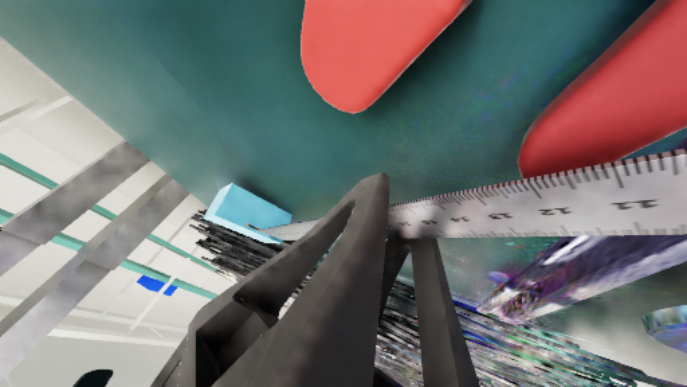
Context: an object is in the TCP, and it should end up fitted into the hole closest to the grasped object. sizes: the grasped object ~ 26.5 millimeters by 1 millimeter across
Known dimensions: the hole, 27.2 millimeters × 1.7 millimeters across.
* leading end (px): (270, 235)
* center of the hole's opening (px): (260, 230)
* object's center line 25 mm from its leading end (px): (278, 234)
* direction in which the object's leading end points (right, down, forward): [-0.57, 0.18, 0.80]
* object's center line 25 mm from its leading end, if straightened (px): (282, 234)
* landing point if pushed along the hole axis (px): (268, 235)
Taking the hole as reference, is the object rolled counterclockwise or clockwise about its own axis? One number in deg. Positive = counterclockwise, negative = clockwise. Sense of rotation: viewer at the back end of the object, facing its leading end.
-1
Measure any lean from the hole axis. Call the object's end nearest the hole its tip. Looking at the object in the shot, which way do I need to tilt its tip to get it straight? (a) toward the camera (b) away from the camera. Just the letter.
a
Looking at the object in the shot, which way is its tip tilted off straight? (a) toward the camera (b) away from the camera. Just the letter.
b
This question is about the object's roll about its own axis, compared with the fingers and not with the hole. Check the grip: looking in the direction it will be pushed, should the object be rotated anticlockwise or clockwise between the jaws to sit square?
It should be rotated clockwise between the jaws.
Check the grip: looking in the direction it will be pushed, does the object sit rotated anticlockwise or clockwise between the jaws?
It sits rotated anticlockwise between the jaws.
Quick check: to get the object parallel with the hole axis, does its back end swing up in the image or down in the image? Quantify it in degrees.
down, 1°
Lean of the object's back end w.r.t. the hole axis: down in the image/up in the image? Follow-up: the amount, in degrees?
up, 1°
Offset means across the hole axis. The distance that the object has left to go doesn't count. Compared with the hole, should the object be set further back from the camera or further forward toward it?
Further forward
